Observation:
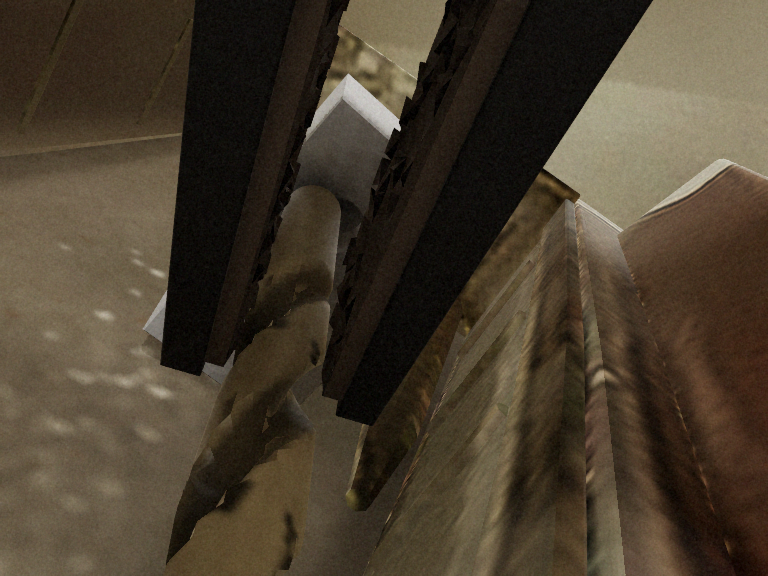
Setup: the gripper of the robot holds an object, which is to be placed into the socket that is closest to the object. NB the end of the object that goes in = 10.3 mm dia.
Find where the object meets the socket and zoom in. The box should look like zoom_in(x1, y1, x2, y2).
zoom_in(220, 130, 410, 320)
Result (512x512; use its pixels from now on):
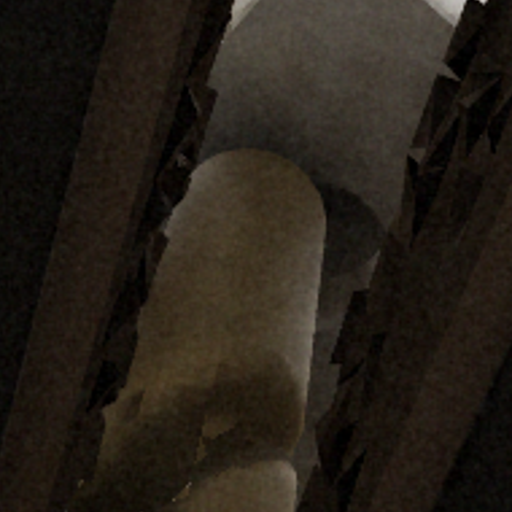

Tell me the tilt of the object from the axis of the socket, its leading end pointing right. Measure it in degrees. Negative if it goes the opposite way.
0

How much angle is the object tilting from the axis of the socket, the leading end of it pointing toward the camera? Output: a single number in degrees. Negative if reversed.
-1

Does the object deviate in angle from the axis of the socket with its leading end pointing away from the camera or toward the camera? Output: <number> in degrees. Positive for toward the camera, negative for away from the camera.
-1

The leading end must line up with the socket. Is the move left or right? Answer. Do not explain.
Right

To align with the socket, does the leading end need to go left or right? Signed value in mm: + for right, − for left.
+5

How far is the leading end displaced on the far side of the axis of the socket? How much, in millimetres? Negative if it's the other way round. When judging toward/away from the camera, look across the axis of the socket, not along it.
-3

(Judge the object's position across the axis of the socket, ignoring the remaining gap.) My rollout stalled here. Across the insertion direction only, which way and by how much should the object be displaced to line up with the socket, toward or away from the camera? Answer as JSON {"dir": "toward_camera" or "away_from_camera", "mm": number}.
{"dir": "away_from_camera", "mm": 3}
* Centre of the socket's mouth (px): (311,257)
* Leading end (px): (250,219)
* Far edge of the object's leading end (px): (237,289)
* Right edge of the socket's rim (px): (389,272)
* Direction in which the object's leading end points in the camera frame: [-0.02, -0.39, 0.92]
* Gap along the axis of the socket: 2 mm
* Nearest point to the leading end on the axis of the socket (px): (310,269)
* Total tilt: 1°
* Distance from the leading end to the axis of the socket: 5 mm
